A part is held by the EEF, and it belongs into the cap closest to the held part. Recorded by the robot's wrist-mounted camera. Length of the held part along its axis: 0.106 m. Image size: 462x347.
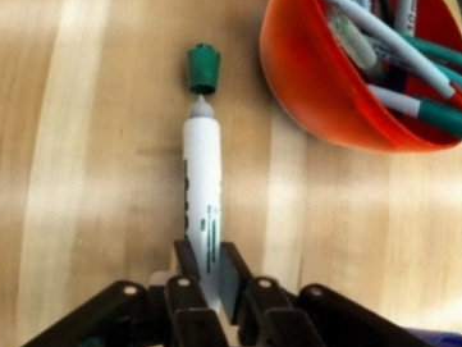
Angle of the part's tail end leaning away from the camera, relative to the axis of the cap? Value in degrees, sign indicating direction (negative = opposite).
-2

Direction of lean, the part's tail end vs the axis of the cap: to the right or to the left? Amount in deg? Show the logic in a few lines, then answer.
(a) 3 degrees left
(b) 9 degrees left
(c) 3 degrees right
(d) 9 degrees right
Leading end at (200, 95)
50 mm back along its center line: (202, 193)
If it were straight, that would be at (196, 193)
The difference has a component of 5.5 px to the right
At about 2.13 px/mm, that's 5.5 / 2.13 = 2.6 mm
Its tail end leans asin(2.6 / 50) = 3° that way, so its leading end points to the left
Answer: c

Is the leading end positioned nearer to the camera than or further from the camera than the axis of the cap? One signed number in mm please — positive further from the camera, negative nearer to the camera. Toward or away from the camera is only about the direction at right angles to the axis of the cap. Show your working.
Leading end at (200, 95), cap at (202, 89)
Gap along the axis ≈ 9.6 mm
Pushed straight in, it lands at (201, 78)
Its miss has a component of 11.4 px nearer to the camera
Scale that way ≈ 0.8 px/mm
Offset = 11.4 / 0.8 = 14.2 mm
Answer: -14.2
